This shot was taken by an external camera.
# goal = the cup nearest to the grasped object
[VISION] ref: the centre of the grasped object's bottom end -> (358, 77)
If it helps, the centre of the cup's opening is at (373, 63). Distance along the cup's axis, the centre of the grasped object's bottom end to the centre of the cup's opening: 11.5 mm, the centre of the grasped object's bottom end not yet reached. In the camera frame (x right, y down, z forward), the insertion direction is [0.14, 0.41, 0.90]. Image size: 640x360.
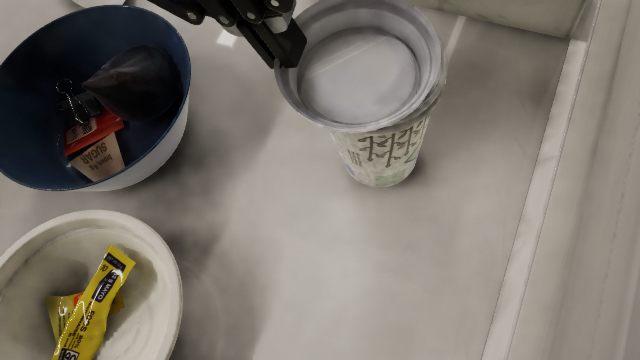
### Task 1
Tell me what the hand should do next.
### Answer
Shift the grasped object 10 mm right and 18 mm farther from the camera. Then push it straight in.
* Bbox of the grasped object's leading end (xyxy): [296, 26, 422, 132]
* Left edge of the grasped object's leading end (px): (296, 84)
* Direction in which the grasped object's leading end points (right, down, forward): [0.13, 0.40, 0.91]
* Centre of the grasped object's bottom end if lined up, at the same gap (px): (372, 51)
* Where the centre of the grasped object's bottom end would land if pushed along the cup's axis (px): (359, 88)
